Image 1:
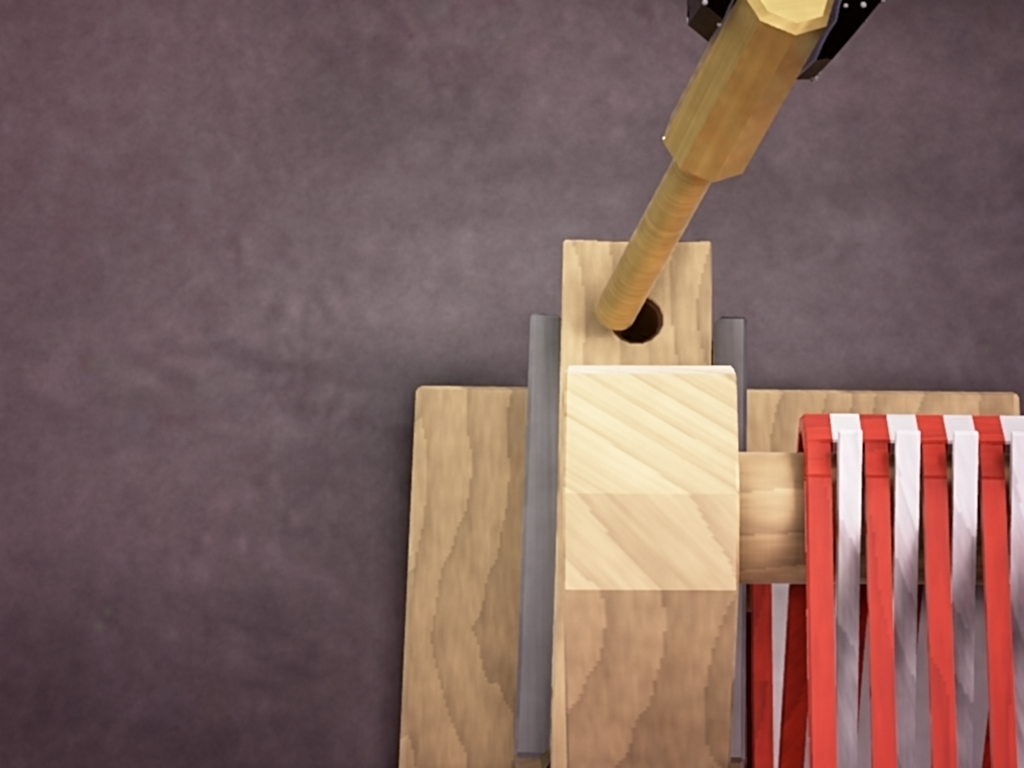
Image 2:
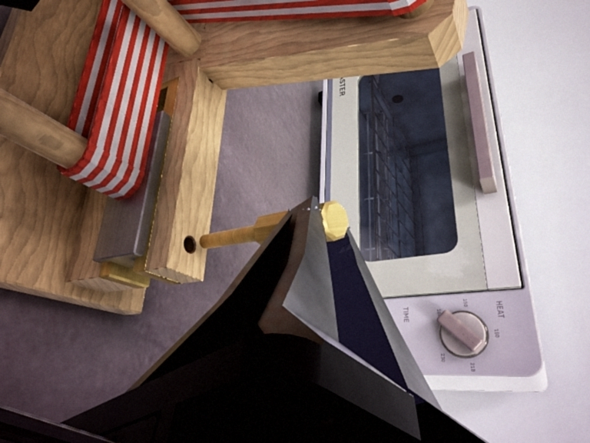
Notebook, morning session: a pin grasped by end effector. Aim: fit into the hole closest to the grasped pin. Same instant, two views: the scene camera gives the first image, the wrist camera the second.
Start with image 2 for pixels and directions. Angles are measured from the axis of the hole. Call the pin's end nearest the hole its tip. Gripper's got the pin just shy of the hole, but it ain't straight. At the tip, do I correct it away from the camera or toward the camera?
Toward
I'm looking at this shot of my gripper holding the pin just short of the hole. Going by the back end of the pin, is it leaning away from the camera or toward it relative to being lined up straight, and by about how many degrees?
Toward the camera, 19°
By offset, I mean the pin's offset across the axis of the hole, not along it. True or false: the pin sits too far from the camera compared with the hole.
True
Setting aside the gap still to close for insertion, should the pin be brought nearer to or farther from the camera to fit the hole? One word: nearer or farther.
nearer
